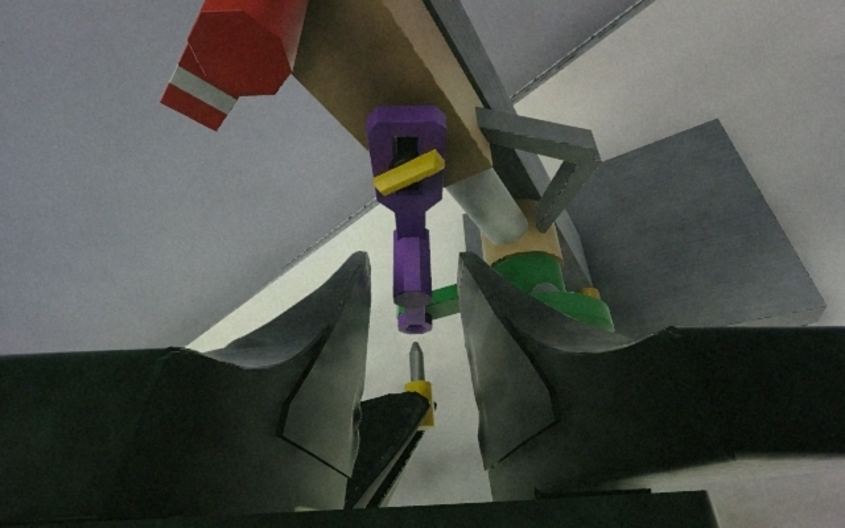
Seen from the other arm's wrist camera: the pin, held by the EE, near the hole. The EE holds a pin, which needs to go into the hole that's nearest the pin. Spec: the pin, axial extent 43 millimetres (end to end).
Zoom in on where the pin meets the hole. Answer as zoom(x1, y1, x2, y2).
zoom(350, 290, 490, 430)
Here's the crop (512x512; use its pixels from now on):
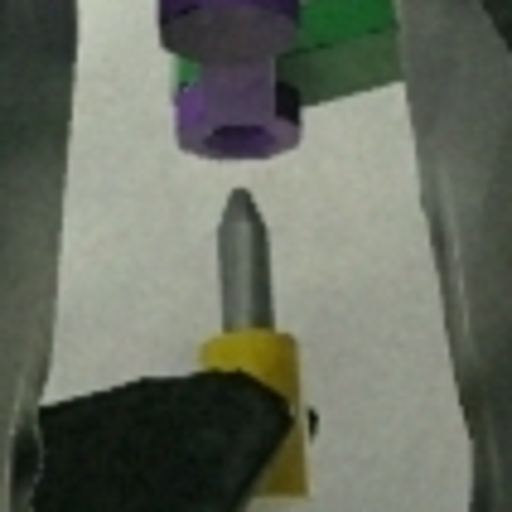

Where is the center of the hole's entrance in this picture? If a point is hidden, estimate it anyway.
[239, 138]

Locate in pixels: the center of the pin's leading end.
[240, 189]

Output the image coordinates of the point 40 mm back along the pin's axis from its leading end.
[258, 480]

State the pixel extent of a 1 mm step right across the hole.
7.0

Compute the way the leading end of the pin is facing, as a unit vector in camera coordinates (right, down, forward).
[-0.07, -0.86, 0.51]

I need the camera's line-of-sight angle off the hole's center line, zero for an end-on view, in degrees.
68 deg

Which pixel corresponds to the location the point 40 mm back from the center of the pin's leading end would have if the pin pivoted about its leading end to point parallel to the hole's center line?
[249, 480]

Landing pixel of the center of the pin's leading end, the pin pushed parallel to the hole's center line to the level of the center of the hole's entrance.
[238, 156]

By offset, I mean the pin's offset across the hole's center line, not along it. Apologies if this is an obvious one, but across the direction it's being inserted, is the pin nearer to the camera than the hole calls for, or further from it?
further

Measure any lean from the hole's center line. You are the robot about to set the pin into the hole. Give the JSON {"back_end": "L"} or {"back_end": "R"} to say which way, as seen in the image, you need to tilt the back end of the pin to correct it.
{"back_end": "L"}

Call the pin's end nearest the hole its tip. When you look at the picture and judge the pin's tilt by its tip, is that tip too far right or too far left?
The tip is too far left.

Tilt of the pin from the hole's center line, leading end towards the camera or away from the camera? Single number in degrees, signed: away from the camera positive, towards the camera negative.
0

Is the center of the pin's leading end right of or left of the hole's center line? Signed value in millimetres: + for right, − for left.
0
